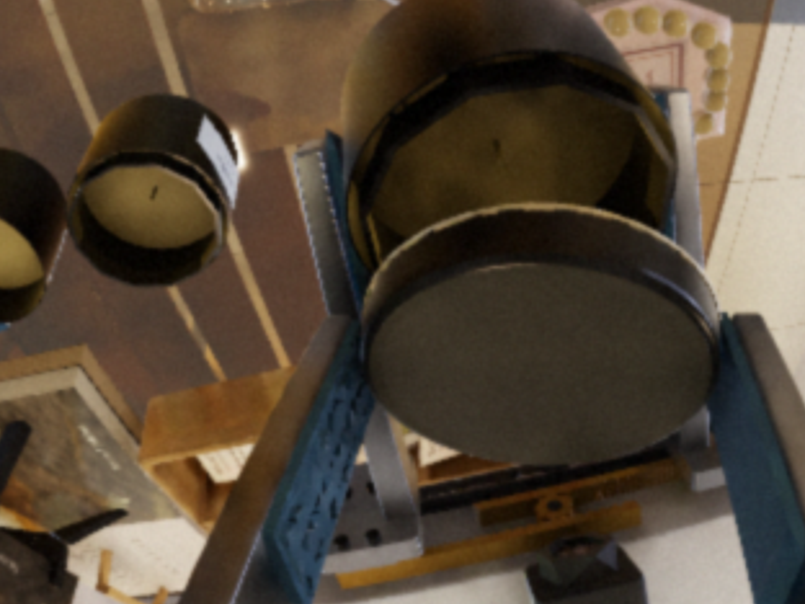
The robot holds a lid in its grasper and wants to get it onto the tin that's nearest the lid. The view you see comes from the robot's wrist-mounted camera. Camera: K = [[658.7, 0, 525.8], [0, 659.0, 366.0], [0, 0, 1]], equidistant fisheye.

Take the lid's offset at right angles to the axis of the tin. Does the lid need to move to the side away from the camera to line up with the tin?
No

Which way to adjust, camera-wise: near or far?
Near.

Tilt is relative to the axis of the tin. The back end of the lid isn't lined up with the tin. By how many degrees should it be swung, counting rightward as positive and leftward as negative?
+15°

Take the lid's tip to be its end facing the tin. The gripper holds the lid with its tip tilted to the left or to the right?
The tip is tilted to the right.
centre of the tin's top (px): [523, 222]
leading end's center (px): [541, 339]
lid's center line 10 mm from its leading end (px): [540, 383]
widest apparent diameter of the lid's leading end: 357 px
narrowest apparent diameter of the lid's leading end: 227 px
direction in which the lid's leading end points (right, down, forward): [0.03, -0.81, 0.58]
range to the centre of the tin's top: 12.1 cm
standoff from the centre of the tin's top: 13.9 mm
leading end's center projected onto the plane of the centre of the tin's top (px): [524, 287]
